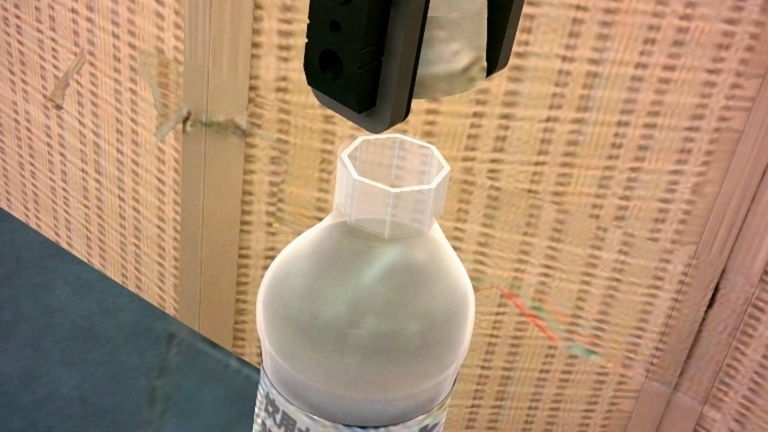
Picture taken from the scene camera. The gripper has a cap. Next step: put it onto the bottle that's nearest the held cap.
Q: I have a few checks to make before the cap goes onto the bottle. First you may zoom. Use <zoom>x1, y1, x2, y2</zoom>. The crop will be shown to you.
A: <zoom>200, 0, 490, 290</zoom>
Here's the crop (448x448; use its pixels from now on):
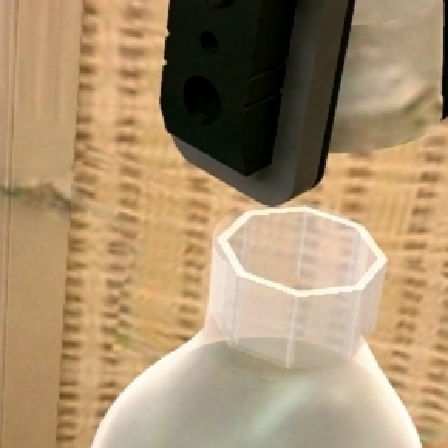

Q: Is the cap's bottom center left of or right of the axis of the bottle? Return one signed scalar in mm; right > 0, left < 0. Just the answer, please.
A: 1.2

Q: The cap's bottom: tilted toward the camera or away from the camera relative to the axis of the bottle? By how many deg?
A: Toward, 5°

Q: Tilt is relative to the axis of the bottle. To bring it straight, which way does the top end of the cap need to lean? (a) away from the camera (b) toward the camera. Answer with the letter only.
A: b

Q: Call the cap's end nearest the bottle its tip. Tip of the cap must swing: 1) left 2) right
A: 1

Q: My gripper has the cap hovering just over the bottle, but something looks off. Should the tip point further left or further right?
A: Further left.

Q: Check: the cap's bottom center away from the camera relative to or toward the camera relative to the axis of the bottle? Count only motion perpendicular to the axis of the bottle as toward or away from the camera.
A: Toward

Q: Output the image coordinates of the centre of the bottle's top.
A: [302, 249]

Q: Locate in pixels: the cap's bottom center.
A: [330, 110]

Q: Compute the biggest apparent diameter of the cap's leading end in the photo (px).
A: 222 px

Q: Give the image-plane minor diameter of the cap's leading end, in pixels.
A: 80 px

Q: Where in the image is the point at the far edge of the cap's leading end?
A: [337, 73]

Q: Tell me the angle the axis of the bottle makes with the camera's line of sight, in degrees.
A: 58°

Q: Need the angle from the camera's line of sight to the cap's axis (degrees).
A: 69°

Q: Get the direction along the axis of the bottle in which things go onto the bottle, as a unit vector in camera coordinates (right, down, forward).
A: [-0.11, 0.81, 0.57]

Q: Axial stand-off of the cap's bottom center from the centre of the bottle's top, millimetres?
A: 24.8 mm

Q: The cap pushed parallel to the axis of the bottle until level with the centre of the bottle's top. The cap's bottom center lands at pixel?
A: [309, 257]

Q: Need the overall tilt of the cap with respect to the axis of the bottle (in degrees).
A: 9°
